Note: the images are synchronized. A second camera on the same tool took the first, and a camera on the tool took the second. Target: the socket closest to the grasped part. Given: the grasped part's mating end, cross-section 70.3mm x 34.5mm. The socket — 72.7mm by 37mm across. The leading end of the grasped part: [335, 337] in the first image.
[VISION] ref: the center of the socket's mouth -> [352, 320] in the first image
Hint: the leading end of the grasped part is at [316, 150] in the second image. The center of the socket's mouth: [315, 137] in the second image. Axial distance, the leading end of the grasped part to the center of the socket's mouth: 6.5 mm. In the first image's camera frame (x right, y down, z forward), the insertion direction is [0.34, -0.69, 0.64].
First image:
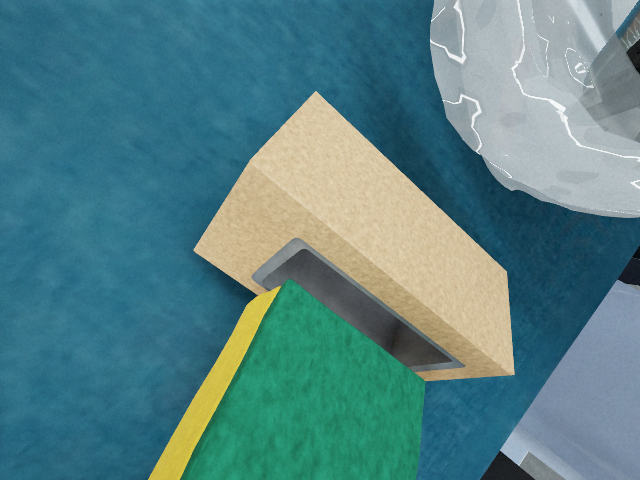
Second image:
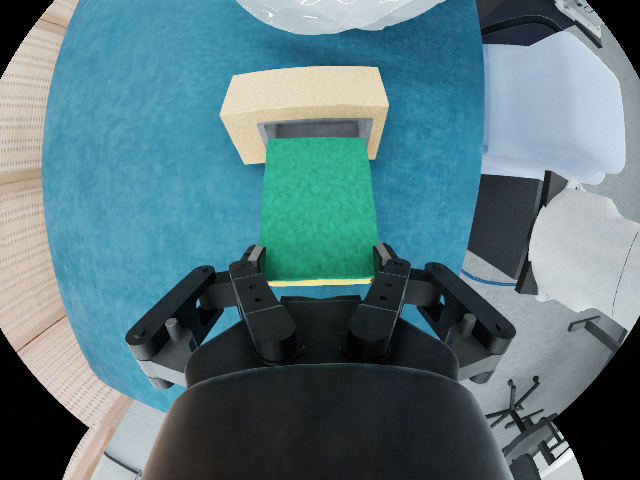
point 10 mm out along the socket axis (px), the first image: [344, 343]
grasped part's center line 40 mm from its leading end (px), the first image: [297, 453]
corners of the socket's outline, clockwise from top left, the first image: [258, 281], [305, 246], [454, 361], [384, 369]
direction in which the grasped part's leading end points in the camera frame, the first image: [0.33, -0.69, 0.64]
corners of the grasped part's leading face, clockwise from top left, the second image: [267, 137], [364, 136], [357, 162], [274, 163]
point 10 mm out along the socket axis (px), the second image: [316, 147]
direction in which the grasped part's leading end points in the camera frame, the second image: [-0.02, -0.95, 0.31]
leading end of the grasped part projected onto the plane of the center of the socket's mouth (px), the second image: [316, 143]
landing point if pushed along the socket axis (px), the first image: [340, 323]
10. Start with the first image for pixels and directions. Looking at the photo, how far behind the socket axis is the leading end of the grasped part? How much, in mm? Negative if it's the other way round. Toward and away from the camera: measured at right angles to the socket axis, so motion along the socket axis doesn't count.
6.2
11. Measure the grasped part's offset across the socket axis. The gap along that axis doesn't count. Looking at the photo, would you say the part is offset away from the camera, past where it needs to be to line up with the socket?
Yes
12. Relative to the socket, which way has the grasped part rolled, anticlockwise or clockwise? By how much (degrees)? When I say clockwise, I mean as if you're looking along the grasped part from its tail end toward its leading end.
clockwise, 2.9°
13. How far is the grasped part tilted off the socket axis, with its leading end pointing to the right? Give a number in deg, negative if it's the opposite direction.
-0.7
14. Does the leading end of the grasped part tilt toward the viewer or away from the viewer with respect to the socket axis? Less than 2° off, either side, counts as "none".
none
